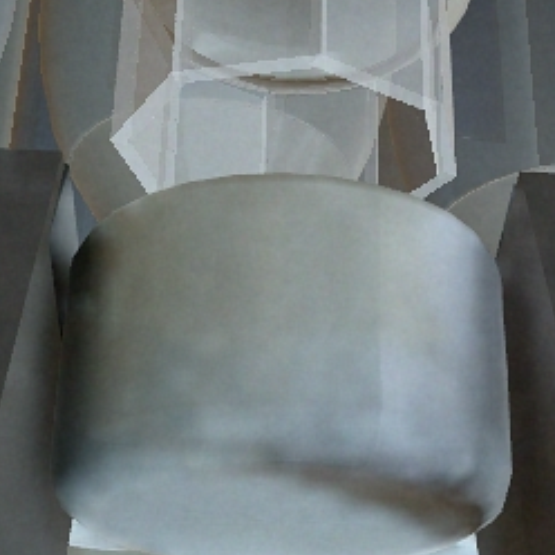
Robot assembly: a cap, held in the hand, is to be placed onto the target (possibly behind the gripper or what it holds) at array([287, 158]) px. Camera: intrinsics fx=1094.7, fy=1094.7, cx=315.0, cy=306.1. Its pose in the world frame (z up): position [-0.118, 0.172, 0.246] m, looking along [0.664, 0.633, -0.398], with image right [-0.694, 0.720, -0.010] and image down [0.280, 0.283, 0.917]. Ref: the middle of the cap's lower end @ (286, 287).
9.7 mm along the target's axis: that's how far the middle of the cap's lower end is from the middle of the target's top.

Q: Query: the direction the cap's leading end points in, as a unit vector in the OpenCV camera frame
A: [0.01, -0.90, 0.44]
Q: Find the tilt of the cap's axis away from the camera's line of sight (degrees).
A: 63°
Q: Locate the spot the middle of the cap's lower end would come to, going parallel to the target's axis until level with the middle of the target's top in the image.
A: (288, 176)
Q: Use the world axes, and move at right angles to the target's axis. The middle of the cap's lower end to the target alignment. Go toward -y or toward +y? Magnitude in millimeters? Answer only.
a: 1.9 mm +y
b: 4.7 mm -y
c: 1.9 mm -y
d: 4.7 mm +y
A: c
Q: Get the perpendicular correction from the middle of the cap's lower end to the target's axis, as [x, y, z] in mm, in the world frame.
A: [-2.0, -1.9, 0.0]
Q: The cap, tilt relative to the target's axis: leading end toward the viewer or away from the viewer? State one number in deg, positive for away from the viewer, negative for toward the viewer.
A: 3
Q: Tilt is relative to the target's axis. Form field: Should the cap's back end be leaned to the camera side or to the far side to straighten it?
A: The back end should be leaned 3° to the far side.
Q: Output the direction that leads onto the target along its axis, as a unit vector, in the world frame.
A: [0.00, 0.00, -1.00]
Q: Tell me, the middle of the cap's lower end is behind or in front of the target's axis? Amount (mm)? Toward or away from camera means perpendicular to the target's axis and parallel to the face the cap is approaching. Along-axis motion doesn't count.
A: behind, 2.8 mm
